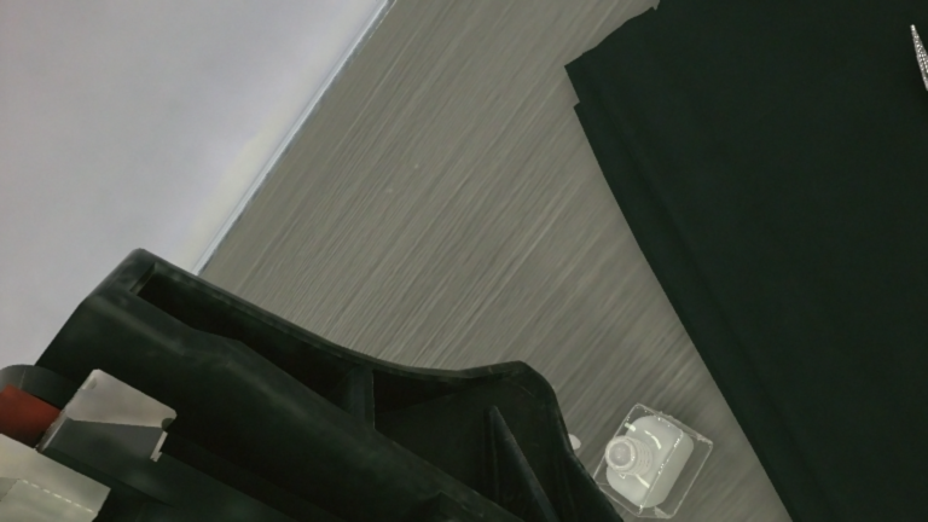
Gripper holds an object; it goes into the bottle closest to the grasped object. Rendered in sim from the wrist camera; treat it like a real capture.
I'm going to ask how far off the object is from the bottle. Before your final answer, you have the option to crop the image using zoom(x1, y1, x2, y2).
zoom(520, 370, 650, 500)
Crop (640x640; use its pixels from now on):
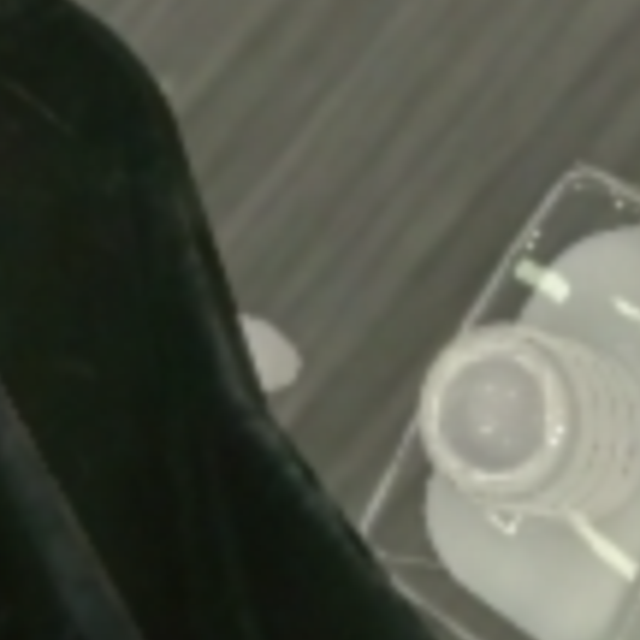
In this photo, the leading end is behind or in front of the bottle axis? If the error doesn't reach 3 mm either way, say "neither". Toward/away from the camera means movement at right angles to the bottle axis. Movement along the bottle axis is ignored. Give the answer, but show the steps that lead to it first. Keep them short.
Leading end at [285, 365], bottle at [490, 413]
Gap along the axis ≈ 23.7 mm
Pushed straight in, it lands at [459, 408]
Its miss has a component of 31.0 px away from the viewer
Scale that way ≈ 14.47 px/mm
Offset = 31.0 / 14.47 = 2.1 mm
So: neither
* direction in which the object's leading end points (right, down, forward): [0.69, 0.33, 0.65]
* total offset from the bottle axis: 2.1 mm
